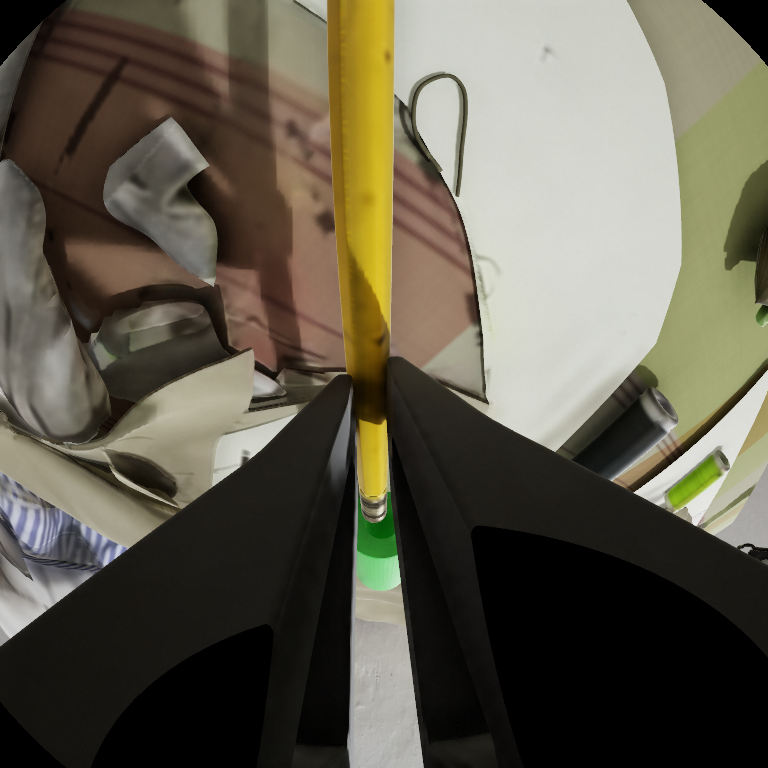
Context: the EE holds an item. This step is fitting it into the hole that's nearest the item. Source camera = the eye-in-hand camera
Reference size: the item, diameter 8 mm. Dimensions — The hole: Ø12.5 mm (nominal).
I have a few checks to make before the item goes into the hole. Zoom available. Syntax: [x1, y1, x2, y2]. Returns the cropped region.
[300, 440, 440, 580]
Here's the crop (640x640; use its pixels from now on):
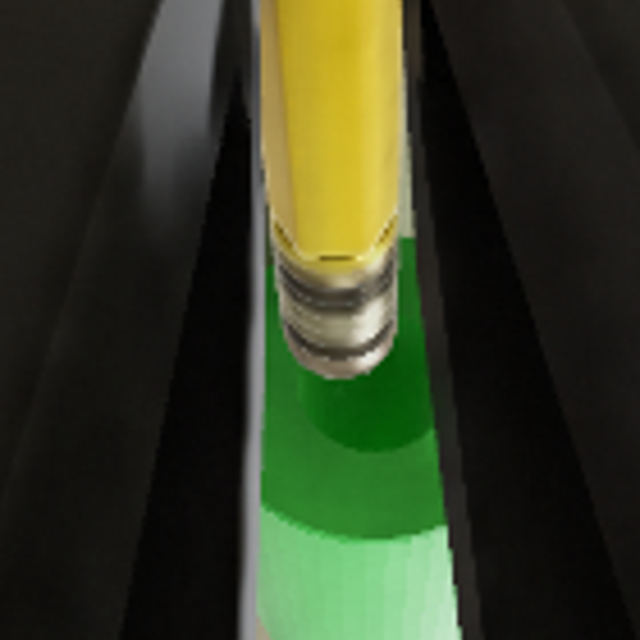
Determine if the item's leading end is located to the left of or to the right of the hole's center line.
left
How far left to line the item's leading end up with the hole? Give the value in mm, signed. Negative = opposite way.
-2.6
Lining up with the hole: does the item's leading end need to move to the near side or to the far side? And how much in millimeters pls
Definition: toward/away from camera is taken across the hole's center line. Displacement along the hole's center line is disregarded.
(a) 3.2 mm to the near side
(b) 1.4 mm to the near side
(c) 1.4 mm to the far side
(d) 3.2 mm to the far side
d
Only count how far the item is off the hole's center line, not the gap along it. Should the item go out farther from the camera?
Yes
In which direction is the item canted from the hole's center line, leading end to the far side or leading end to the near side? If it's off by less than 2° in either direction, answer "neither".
neither
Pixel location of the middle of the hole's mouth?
x=374, y=380
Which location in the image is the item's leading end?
x=340, y=332
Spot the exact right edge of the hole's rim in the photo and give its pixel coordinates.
x=452, y=379
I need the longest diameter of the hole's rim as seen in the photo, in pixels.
155
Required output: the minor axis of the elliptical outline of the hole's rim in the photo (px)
139
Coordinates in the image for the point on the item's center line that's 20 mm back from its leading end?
x=333, y=198
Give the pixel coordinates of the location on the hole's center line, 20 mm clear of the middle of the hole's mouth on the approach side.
x=376, y=276
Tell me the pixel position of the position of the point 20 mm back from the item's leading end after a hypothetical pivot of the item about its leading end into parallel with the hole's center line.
x=335, y=200
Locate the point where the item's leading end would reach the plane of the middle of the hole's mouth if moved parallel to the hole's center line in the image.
x=343, y=416
